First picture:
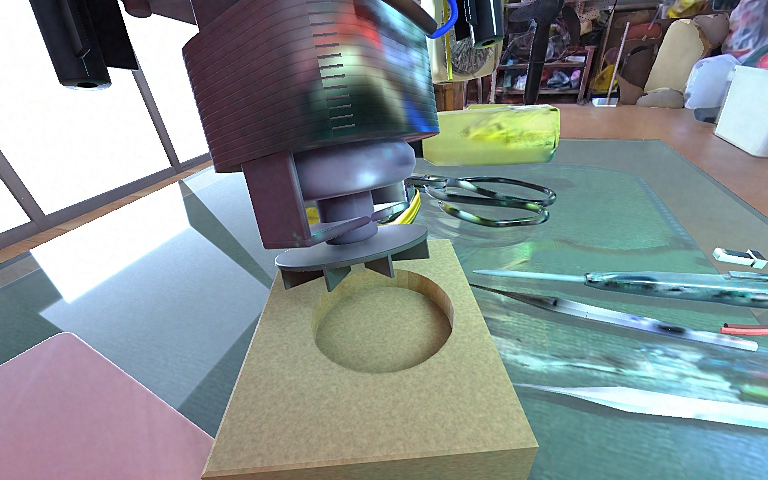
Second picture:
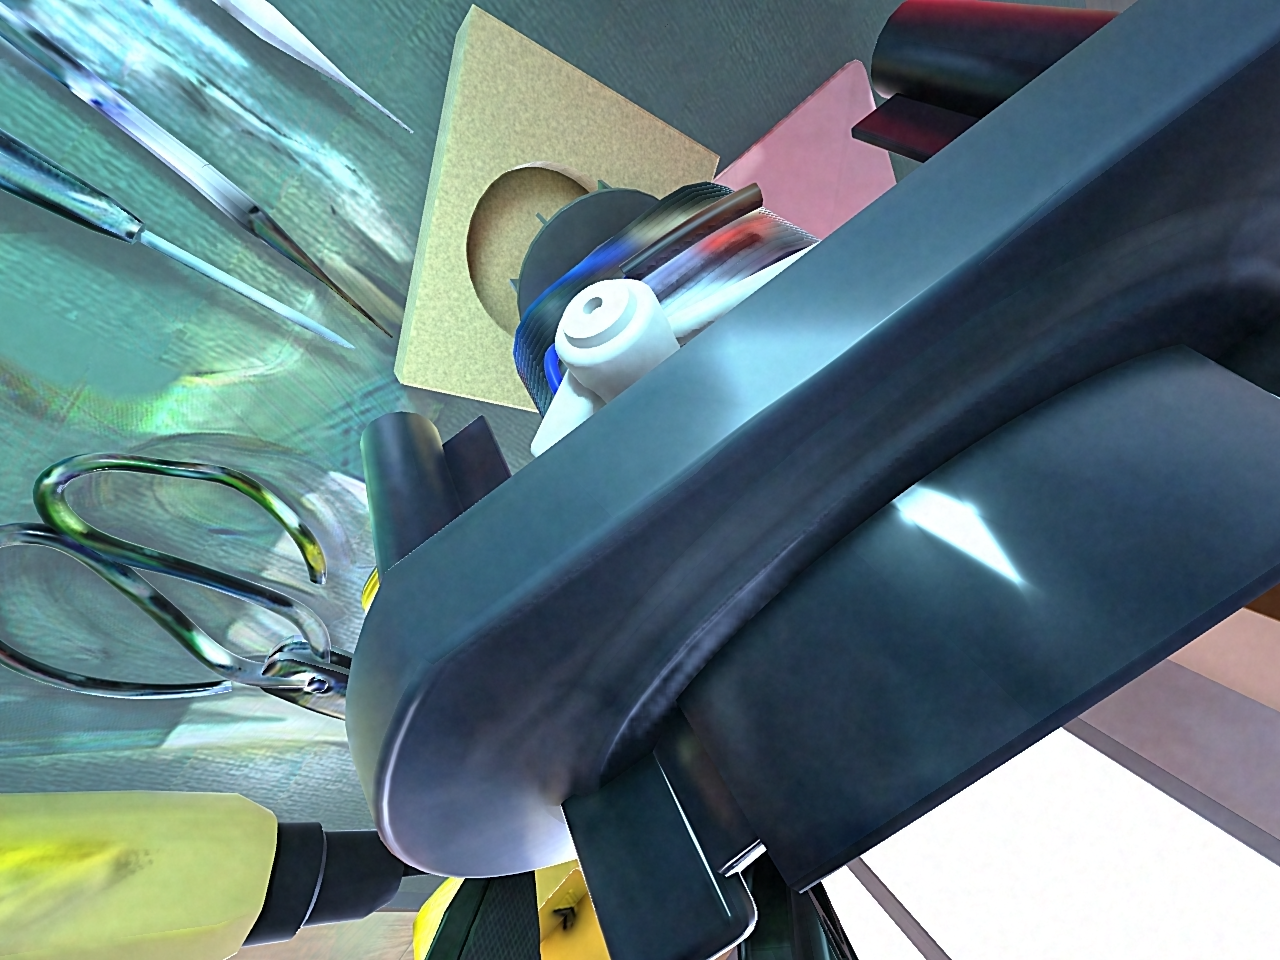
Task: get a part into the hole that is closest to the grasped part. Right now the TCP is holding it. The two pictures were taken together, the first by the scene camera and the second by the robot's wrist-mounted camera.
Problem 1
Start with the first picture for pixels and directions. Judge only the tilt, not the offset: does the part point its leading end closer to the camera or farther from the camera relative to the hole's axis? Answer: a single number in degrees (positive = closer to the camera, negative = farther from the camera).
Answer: 21

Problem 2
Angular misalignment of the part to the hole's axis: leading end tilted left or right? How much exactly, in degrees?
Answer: 5° right

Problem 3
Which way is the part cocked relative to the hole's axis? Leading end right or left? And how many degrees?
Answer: 5° right

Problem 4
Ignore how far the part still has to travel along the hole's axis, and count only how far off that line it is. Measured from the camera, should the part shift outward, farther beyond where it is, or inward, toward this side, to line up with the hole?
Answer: Inward

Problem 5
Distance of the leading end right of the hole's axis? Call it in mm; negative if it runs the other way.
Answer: -9

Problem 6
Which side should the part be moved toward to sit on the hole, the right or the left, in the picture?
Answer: right
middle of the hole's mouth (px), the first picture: (381, 311)
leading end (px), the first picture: (356, 263)
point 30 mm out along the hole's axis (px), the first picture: (377, 259)
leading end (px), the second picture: (600, 281)
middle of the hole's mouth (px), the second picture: (555, 261)
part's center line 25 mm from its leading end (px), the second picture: (630, 313)
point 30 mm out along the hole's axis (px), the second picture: (586, 261)
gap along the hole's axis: 26 mm
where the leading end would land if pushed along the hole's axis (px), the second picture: (573, 280)
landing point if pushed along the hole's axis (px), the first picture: (362, 306)

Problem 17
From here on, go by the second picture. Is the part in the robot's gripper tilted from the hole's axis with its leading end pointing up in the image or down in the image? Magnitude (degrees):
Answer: 22° up

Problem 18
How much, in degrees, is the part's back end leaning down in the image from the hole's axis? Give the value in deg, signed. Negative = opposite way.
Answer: 22
